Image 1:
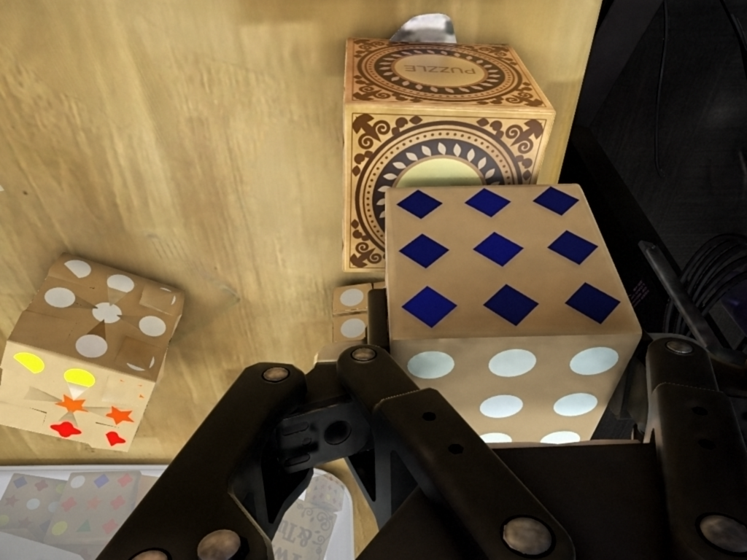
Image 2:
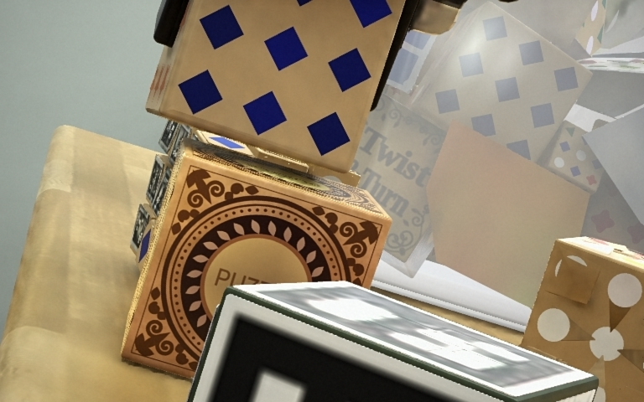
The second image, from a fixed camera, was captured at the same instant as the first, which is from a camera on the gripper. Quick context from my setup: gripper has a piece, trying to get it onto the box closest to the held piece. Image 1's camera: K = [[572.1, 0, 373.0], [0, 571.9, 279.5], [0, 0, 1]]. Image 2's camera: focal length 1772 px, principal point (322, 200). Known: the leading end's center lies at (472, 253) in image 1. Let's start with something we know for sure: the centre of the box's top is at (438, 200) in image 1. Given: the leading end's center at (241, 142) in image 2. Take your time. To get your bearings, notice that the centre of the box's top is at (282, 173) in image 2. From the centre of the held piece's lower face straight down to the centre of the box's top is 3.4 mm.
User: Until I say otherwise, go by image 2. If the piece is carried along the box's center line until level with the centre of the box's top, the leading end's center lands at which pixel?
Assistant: (238, 154)
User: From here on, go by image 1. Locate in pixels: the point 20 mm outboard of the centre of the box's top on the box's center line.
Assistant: (446, 240)
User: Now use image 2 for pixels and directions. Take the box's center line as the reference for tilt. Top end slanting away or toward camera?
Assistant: away
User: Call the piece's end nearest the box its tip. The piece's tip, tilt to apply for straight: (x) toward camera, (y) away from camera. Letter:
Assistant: y
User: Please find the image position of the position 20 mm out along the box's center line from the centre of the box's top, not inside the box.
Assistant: (304, 105)
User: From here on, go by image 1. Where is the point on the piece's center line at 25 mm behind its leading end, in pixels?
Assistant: (483, 312)
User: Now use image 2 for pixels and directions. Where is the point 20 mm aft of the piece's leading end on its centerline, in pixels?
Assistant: (262, 76)
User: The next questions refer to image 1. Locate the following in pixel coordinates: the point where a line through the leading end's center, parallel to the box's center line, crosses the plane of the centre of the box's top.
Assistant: (470, 246)
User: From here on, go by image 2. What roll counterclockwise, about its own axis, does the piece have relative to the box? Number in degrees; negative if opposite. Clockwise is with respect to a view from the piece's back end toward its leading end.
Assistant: 4
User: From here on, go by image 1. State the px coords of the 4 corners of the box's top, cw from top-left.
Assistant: (342, 103), (558, 109), (514, 276), (341, 274)
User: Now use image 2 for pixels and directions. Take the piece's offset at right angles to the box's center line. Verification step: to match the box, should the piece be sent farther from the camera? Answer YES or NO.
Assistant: NO
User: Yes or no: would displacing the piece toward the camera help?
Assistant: Yes
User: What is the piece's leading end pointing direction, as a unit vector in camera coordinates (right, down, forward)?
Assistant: [-0.31, 0.95, 0.01]
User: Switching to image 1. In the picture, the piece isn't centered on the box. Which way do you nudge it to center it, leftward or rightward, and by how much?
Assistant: Leftward, 6.4 mm
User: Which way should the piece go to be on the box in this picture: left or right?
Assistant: left
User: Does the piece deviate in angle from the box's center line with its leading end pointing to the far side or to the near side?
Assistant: Near side
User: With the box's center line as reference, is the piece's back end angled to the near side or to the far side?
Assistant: Far side
